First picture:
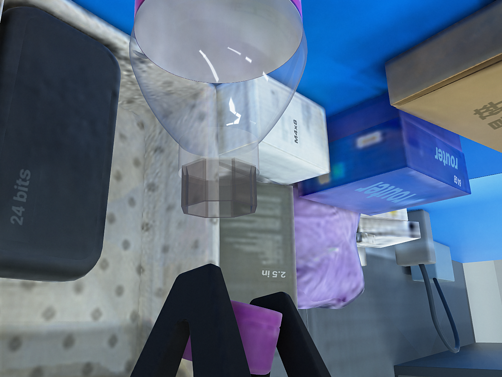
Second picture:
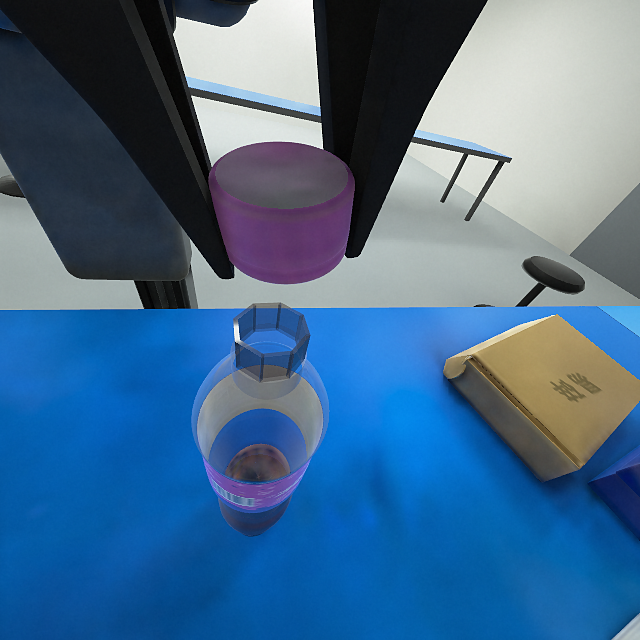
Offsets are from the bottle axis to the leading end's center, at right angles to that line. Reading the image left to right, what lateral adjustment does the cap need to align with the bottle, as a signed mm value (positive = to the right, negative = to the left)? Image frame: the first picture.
-3.6 mm
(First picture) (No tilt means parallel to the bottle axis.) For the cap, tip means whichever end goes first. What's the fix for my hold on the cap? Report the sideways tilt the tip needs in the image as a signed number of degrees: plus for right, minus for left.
-13°
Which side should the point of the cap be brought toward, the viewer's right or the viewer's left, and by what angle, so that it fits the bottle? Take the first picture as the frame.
The viewer's left, 13°
